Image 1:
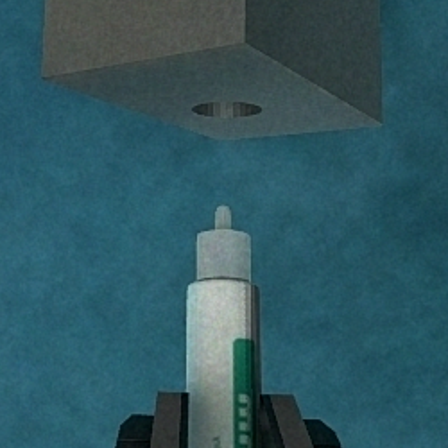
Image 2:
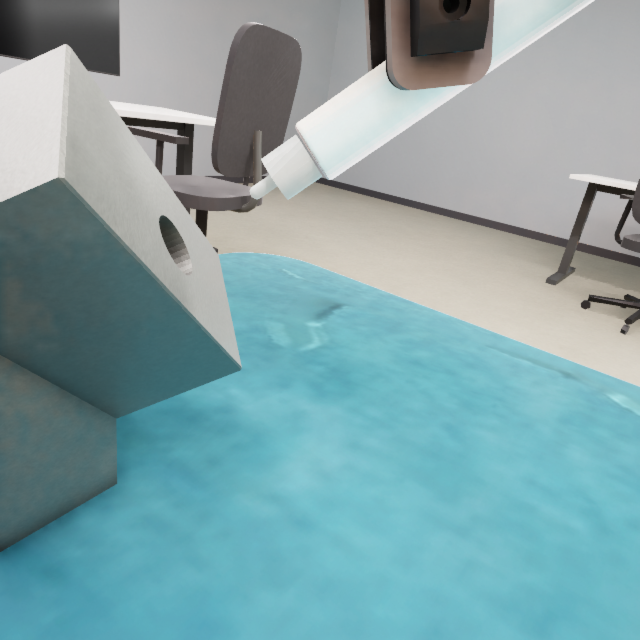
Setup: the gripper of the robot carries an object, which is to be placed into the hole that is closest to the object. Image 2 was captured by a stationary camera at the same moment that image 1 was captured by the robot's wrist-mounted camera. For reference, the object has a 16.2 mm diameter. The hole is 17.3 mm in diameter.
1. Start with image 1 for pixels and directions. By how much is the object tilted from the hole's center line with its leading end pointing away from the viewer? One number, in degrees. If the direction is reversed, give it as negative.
+12
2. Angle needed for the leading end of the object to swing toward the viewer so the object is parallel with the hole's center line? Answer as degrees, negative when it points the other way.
+12
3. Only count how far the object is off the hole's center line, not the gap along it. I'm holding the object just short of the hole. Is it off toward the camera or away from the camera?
It's off toward the camera.
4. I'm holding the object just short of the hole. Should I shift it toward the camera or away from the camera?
I should shift it away from the camera.
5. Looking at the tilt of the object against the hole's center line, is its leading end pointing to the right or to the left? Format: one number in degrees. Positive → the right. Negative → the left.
-1
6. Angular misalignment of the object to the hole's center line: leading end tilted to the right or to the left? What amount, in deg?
left, 1 degree
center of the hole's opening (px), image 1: [227, 110]
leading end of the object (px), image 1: [223, 205]
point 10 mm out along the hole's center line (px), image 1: [226, 150]
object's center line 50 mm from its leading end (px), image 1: [223, 431]
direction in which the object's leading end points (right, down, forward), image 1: [0.03, -0.94, 0.35]
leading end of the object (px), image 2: [251, 195]
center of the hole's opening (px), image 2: [176, 245]
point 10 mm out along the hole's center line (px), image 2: [210, 231]
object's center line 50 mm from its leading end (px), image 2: [417, 80]
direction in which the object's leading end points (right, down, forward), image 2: [-0.84, 0.53, 0.15]
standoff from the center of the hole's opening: 24.1 mm
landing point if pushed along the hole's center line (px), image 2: [167, 230]
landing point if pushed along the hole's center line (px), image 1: [224, 105]
